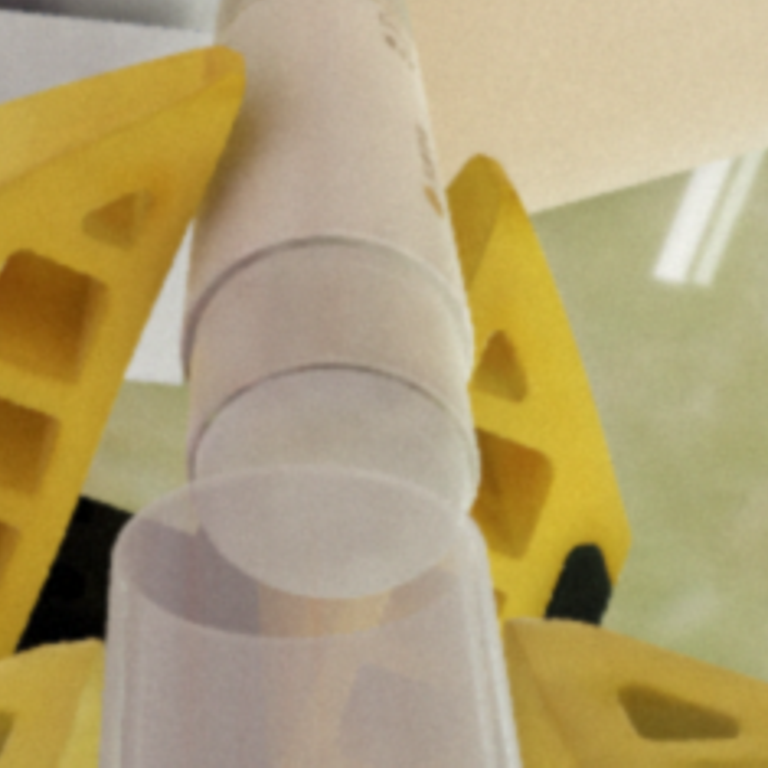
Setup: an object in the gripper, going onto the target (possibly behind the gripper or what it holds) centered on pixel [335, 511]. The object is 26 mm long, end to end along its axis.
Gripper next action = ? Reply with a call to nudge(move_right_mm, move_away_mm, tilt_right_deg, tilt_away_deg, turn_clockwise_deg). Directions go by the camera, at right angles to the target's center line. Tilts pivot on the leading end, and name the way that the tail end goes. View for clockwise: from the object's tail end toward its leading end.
nudge(2.9, 2.6, 0, -17, 0)
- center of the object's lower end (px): (297,559)
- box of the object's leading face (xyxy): [111, 459, 484, 642]
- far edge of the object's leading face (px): (303,641)
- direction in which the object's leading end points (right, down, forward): [0.00, -0.71, 0.70]
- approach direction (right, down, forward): [0.03, -0.48, 0.88]
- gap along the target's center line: 7.2 mm
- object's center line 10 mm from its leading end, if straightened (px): (302,680)
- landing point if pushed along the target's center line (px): (294,485)
